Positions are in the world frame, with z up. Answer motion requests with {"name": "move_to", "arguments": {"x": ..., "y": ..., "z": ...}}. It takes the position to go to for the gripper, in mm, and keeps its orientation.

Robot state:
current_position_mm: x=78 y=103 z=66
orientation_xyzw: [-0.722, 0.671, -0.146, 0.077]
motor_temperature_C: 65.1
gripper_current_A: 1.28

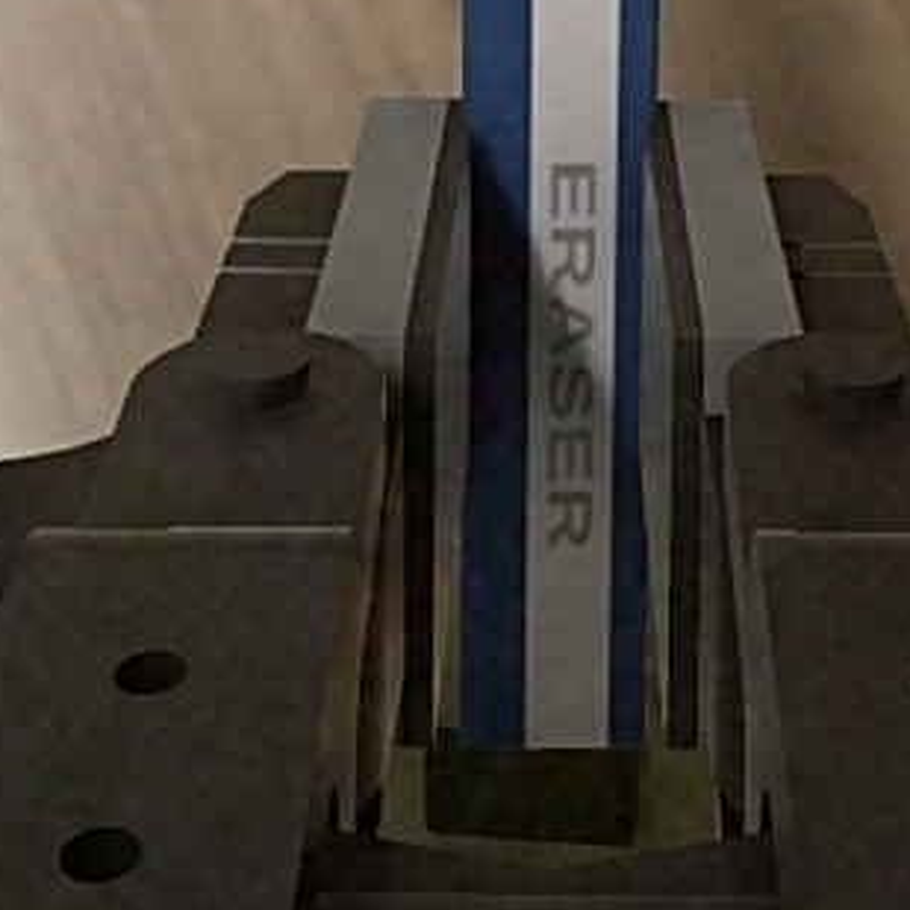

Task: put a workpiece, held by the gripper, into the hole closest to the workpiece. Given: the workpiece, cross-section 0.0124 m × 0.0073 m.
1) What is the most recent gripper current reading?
1.28 A
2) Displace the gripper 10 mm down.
{"name": "move_to", "arguments": {"x": 78, "y": 103, "z": 56}}
